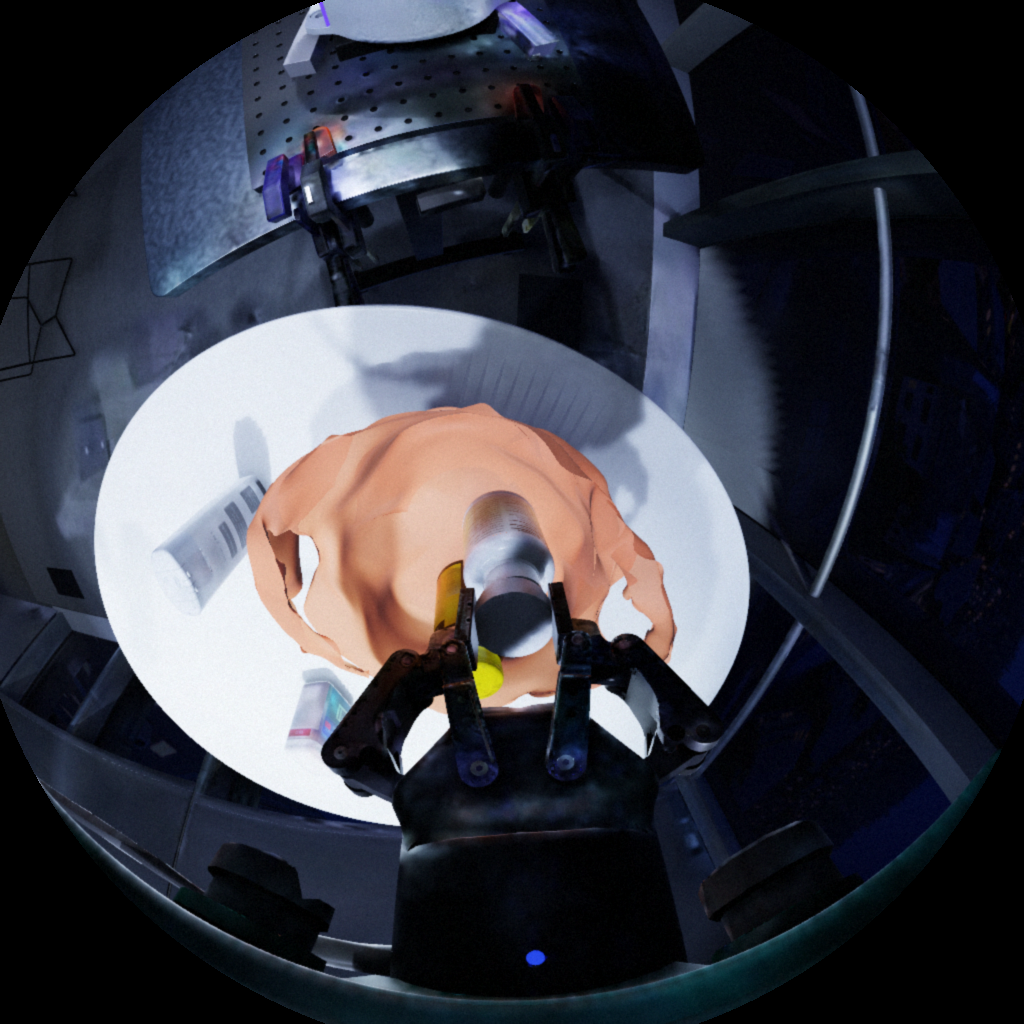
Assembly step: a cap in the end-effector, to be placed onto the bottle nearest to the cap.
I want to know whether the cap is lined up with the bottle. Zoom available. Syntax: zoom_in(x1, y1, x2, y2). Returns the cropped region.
zoom_in(440, 520, 560, 640)
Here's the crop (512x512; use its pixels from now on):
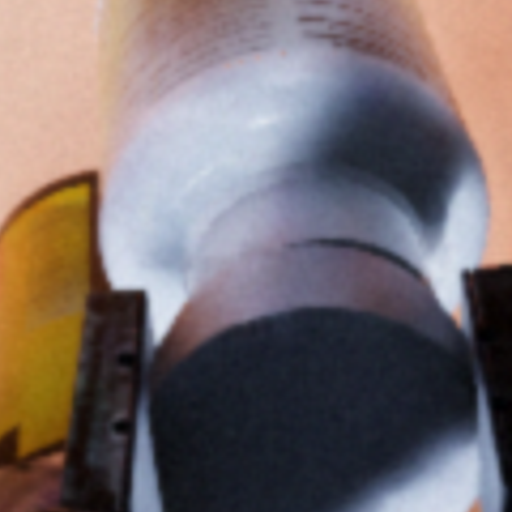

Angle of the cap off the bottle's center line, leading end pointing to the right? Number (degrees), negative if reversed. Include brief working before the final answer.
Leading end at (311, 375)
10 mm back along its center line: (314, 423)
If it were straight, that would be at (322, 430)
The difference has a component of 6.4 px to the left
At about 8.66 px/mm, that's 6.4 / 8.66 = 0.7 mm
Its tail end leans asin(0.7 / 10) = 4° that way, so its leading end points to the right
Answer: +4

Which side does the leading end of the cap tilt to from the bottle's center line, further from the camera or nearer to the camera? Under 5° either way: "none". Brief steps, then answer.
Leading end at (311, 375)
10 mm back along its center line: (314, 423)
If it were straight, that would be at (322, 430)
The difference has a component of 8.3 px nearer to the camera
At about 6.26 px/mm, that's 8.3 / 6.26 = 1.3 mm
Its tail end leans asin(1.3 / 10) = 7° that way, so its leading end points further from the camera
Answer: Further

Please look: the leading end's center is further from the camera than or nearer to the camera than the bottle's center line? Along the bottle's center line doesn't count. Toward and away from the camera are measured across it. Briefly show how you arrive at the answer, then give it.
Leading end at (311, 375), bottle at (319, 338)
Gap along the axis ≈ 14.0 mm
Pushed straight on, it lands at (298, 305)
Its miss has a component of 36.6 px nearer to the camera
Scale that way ≈ 5.98 px/mm
Offset = 36.6 / 5.98 = 6.1 mm
Answer: Nearer
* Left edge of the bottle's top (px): (197, 362)
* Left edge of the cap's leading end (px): (163, 397)
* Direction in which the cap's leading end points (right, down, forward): [-0.03, -0.33, 0.95]
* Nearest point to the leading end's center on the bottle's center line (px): (333, 409)
